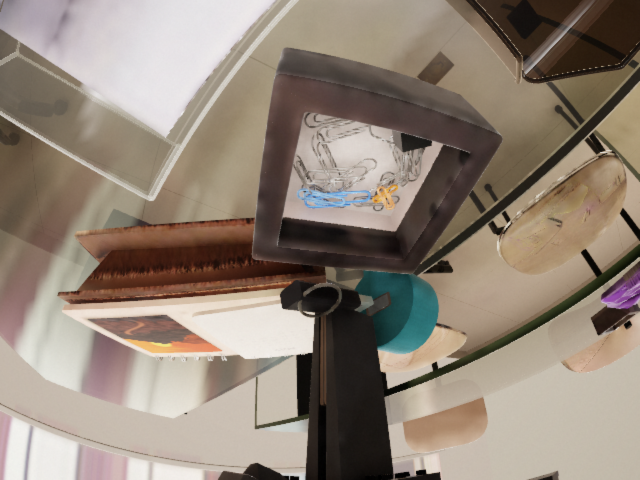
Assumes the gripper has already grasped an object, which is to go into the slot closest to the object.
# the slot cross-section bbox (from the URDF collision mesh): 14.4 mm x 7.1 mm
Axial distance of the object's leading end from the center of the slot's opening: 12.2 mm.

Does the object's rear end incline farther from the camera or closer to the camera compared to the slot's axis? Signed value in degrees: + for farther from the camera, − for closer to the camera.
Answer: -8.7

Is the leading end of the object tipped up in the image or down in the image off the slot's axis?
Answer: up

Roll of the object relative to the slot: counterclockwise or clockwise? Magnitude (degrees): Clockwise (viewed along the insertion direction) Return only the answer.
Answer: 1.7 deg counterclockwise

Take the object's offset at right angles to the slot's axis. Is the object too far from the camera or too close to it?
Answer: Too close to the camera, by 3.0 mm.

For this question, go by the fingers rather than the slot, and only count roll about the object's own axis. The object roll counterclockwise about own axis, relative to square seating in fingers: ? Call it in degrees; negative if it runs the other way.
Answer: -0.8
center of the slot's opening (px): (377, 304)
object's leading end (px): (364, 305)
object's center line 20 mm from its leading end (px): (336, 301)
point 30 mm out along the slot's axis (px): (337, 288)
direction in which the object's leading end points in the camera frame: [0.73, 0.23, 0.64]
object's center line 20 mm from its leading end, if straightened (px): (335, 293)
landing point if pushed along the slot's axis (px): (379, 310)
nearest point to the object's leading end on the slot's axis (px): (362, 298)
